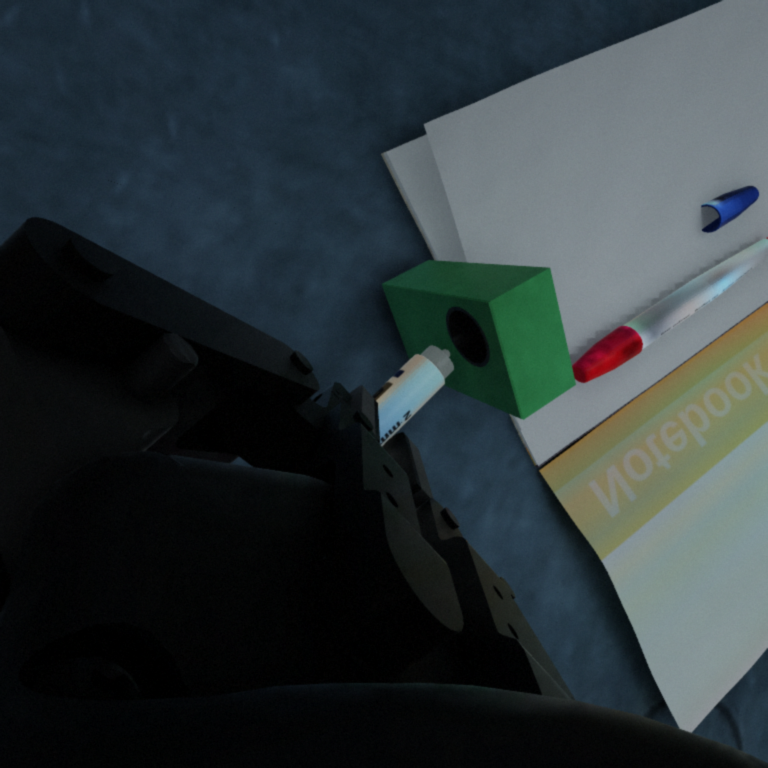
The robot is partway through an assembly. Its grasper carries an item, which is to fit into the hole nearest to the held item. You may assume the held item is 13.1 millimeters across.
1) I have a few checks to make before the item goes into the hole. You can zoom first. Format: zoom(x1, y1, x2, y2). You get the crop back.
zoom(300, 230, 500, 430)
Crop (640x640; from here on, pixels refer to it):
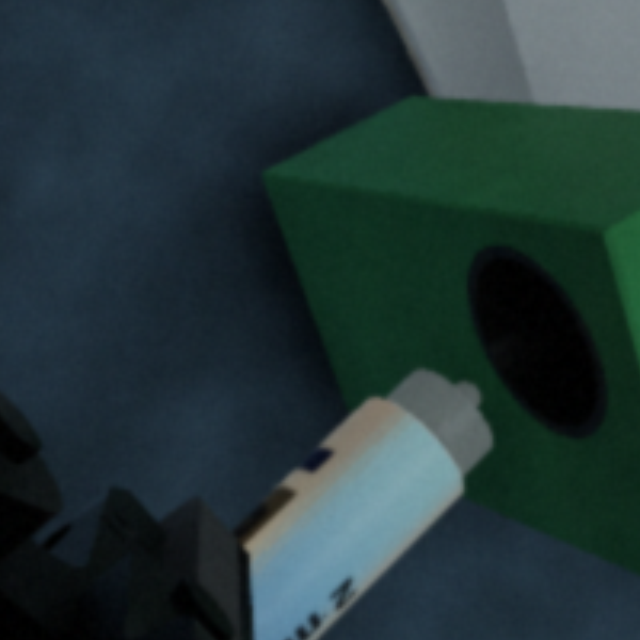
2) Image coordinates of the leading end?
x=475, y=387
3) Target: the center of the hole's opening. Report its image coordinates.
x=534, y=343
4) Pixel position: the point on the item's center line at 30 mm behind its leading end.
x=265, y=593
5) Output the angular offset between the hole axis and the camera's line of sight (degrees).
62°
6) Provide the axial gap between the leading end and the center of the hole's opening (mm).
4.1 mm
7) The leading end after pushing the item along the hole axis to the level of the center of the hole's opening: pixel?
x=507, y=368
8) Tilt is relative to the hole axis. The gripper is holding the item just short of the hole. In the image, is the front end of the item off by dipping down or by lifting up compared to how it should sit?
up
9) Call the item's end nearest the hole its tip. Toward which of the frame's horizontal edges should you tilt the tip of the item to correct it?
Toward the bottom edge
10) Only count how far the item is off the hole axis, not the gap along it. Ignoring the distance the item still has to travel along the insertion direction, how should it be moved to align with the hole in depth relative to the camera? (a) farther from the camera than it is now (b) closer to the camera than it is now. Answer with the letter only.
b
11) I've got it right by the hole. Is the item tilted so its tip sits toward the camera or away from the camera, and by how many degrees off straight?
Tip toward the camera, 2°
